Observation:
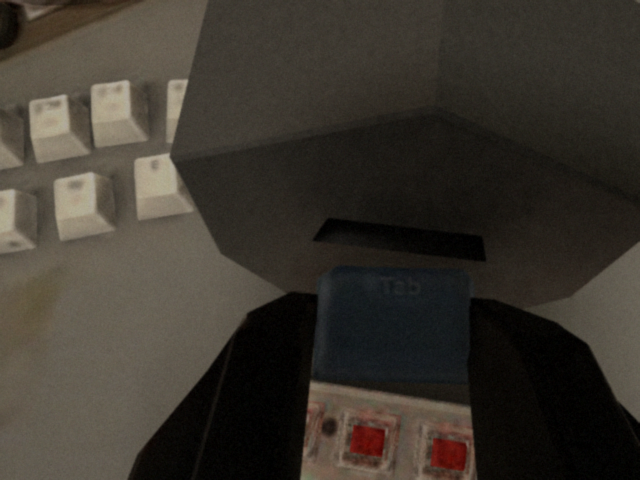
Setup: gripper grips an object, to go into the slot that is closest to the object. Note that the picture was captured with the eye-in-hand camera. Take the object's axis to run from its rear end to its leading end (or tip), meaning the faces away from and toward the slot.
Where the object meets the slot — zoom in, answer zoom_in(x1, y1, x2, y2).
zoom_in(220, 110, 560, 450)
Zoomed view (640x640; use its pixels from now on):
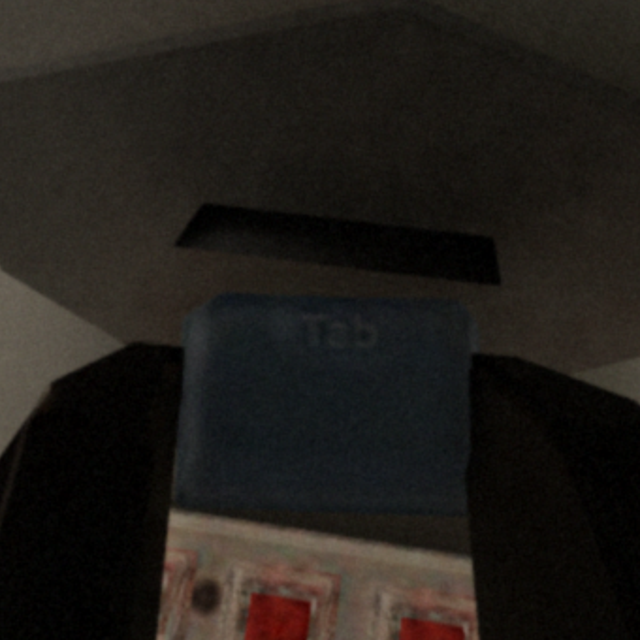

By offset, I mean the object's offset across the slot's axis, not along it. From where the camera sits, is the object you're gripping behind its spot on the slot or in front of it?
Behind

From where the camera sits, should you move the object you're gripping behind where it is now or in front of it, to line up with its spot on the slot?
In front

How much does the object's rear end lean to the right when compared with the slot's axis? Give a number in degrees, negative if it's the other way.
6

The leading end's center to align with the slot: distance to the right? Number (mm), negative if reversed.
0.1

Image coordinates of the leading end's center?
(333, 302)

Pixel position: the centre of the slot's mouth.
(340, 244)

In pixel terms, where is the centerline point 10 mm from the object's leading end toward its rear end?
(334, 410)

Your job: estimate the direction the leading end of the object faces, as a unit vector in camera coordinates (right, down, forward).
[0.04, -0.93, 0.36]

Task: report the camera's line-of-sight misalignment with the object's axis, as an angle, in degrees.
72

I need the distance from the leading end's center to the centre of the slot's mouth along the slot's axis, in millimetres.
3.2

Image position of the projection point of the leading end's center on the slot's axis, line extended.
(337, 279)

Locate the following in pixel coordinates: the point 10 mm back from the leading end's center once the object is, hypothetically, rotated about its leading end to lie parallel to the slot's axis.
(322, 409)

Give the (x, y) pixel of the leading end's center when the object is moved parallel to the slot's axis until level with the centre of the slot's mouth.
(337, 269)

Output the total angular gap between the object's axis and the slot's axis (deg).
6
